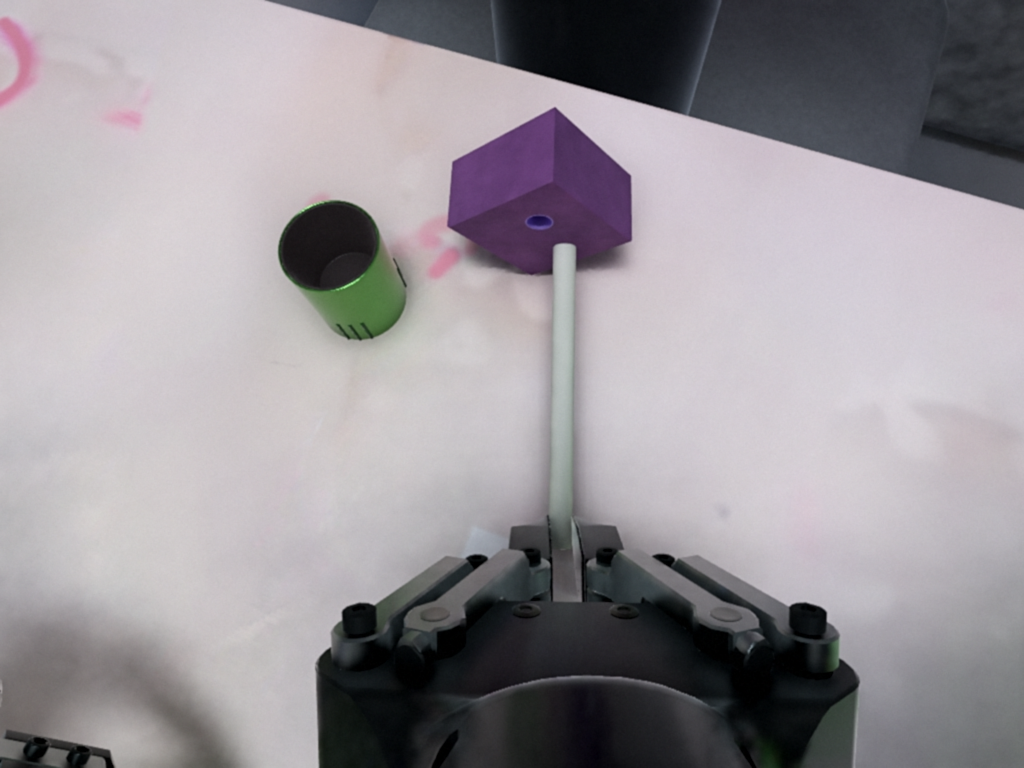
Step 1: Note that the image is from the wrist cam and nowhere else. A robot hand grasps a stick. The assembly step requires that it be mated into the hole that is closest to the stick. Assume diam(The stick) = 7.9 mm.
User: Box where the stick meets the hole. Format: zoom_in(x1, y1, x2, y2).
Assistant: zoom_in(470, 160, 630, 320)
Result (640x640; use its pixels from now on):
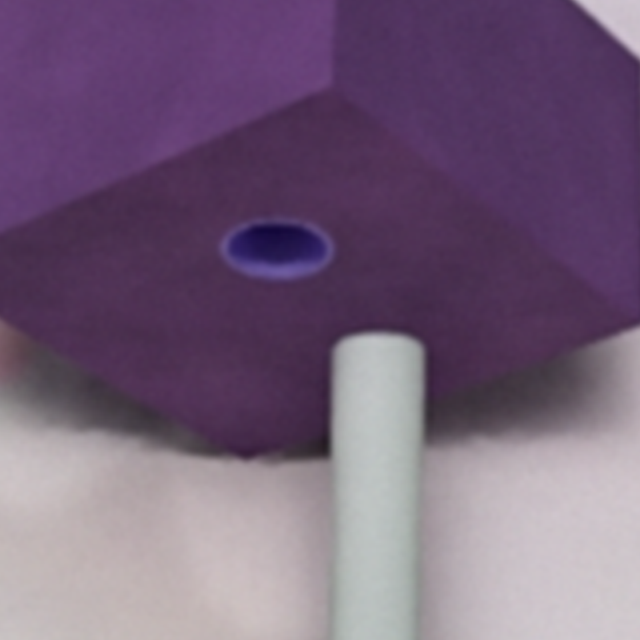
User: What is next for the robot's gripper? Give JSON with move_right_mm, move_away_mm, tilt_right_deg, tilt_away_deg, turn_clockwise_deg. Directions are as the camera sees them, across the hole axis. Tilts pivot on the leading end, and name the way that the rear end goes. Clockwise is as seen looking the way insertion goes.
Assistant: {"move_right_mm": -9.0, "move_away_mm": -7.1, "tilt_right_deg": -1, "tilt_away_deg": -12, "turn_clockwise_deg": 0}
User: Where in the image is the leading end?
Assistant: (378, 345)
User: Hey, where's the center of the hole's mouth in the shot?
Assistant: (277, 249)
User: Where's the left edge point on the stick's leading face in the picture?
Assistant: (333, 345)
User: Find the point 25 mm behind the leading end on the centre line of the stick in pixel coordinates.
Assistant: (374, 625)
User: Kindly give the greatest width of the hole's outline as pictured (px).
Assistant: 102 px
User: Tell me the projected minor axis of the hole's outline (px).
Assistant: 53 px
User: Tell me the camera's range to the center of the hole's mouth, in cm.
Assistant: 23.6 cm
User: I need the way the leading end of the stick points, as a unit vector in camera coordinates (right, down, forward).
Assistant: [0.02, -0.99, 0.10]
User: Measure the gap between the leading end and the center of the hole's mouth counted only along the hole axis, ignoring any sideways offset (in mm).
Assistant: 5.1 mm
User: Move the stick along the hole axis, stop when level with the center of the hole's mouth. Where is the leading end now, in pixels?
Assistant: (380, 293)
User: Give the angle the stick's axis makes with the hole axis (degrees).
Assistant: 12 deg
